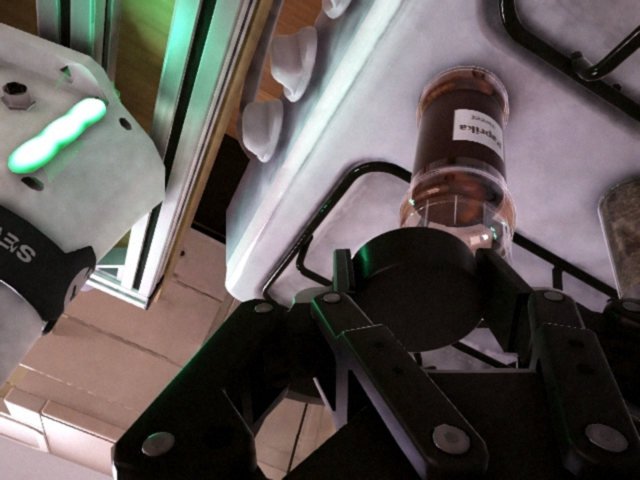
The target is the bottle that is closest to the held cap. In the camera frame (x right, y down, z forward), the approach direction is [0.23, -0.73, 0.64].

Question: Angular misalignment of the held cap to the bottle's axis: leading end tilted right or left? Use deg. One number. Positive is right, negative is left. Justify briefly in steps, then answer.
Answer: Leading end at (410, 276)
10 mm back along its center line: (413, 294)
If it were straight, that would be at (407, 297)
The difference has a component of 5.6 px right
At about 2.72 px/mm, that's 5.6 / 2.72 = 2.1 mm
Its tail end leans asin(2.1 / 10) = 12° that way, so its leading end points left
So: -12
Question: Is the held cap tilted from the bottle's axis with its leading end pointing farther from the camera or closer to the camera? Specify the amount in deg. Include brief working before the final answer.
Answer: If it were straight, the held cap would be seen about 52° from end-on
It's seen about 45° from end-on
Its tail end leans 52 - 45 = 7° closer to the camera, so its leading end points farther from the camera
So: farther, 7°
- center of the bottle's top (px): (452, 261)
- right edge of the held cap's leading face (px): (476, 273)
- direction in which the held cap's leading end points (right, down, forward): [0.04, -0.64, 0.77]
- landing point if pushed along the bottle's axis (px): (413, 255)
